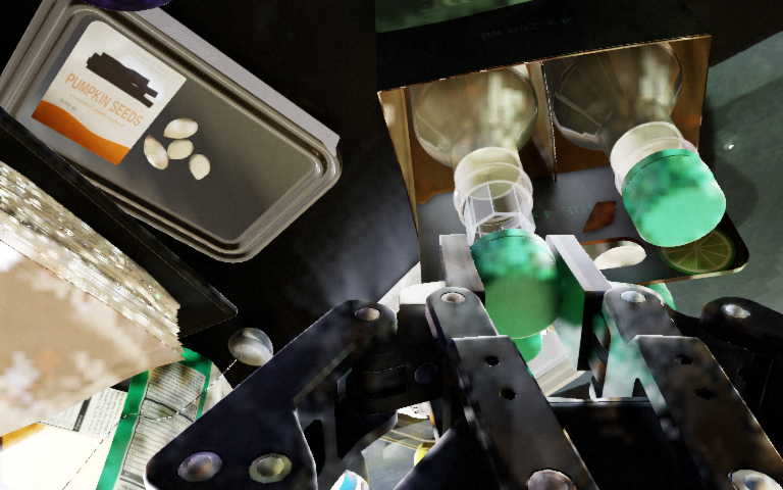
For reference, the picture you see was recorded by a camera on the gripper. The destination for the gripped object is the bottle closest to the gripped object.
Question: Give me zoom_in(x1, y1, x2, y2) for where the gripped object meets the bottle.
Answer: zoom_in(410, 110, 630, 330)
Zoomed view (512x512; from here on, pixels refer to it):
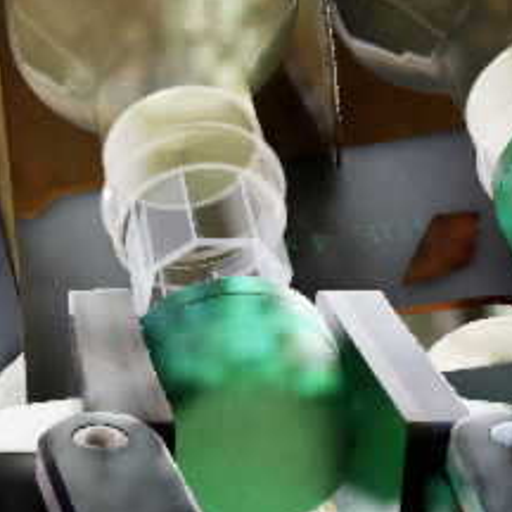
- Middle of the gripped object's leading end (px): [225, 359]
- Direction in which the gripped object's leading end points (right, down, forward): [0.00, -0.61, 0.79]
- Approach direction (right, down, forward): [-0.02, -0.71, 0.71]
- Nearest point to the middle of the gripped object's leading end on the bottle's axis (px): [233, 386]
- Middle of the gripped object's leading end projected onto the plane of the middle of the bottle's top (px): [204, 265]

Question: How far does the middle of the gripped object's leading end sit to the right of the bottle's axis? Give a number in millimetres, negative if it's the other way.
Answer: -0.3

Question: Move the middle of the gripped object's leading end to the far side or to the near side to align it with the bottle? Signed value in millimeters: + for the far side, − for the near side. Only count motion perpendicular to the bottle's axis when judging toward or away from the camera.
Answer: 5.3

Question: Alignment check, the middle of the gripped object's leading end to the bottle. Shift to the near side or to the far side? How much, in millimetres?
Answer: Far side, 5.3 mm

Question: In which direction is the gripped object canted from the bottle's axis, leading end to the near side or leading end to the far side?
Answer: Far side

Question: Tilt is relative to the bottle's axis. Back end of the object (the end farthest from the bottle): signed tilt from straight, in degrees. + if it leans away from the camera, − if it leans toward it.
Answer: -7.6°
